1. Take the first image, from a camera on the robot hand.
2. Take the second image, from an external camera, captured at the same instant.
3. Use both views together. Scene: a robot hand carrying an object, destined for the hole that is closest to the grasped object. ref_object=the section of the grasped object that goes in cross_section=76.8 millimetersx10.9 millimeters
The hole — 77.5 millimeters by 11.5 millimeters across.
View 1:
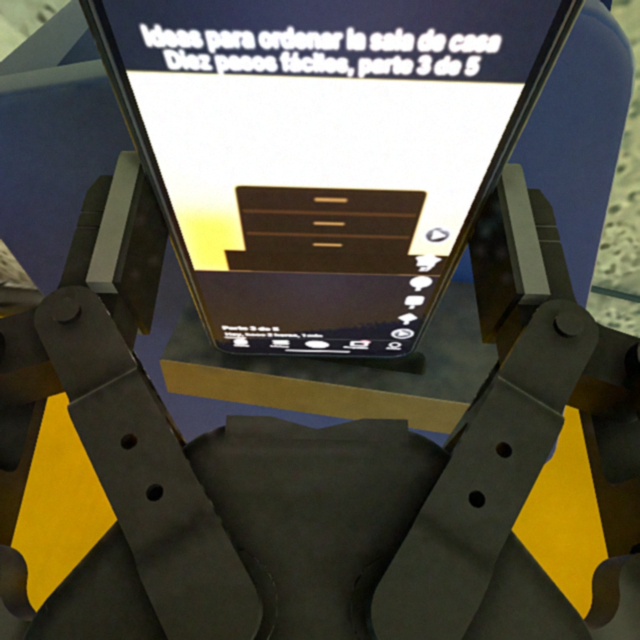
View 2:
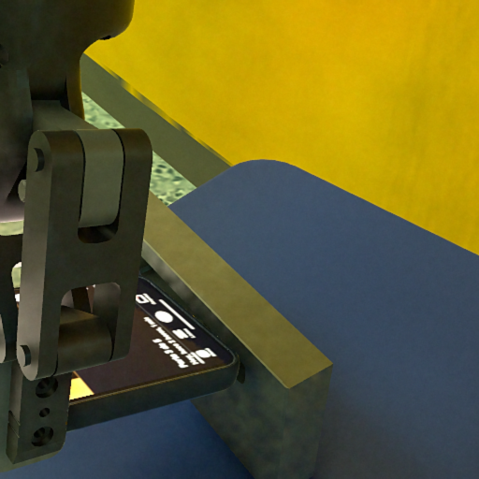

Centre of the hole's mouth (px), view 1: (326, 350)
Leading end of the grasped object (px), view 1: (313, 346)
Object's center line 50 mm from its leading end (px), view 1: (316, 278)
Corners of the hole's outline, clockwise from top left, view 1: (233, 326), (426, 352), (426, 375), (225, 347)
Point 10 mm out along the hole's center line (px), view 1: (328, 332)
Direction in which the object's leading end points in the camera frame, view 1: [-0.03, 0.45, 0.89]
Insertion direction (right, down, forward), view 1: [-0.05, 0.70, 0.72]
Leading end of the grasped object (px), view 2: (190, 323)
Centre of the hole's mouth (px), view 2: (187, 315)
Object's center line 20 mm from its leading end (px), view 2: (147, 332)
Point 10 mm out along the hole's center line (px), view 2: (166, 325)
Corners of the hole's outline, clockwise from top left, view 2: (137, 252), (245, 367), (244, 387), (139, 272)
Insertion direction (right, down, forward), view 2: [0.81, -0.34, 0.48]
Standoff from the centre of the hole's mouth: 2.0 mm
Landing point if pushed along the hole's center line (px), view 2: (194, 321)
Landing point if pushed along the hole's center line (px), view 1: (313, 349)

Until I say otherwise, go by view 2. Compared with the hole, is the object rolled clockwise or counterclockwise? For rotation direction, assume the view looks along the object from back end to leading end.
Counterclockwise

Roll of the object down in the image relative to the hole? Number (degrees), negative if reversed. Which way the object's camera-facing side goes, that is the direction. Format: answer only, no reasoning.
-8

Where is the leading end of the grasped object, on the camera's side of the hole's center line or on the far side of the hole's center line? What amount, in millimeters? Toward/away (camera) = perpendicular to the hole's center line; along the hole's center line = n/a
Camera's side, 3.9 mm

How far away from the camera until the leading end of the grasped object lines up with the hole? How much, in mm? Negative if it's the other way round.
+3.9

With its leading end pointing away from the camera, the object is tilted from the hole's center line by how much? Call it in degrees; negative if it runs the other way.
+12

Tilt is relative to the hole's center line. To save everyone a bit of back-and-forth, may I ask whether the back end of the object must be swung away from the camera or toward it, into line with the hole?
Away

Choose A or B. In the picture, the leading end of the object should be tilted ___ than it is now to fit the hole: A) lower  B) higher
B

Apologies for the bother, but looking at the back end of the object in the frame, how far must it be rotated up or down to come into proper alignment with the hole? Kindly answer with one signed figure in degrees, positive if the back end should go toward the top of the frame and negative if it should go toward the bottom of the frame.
-12°
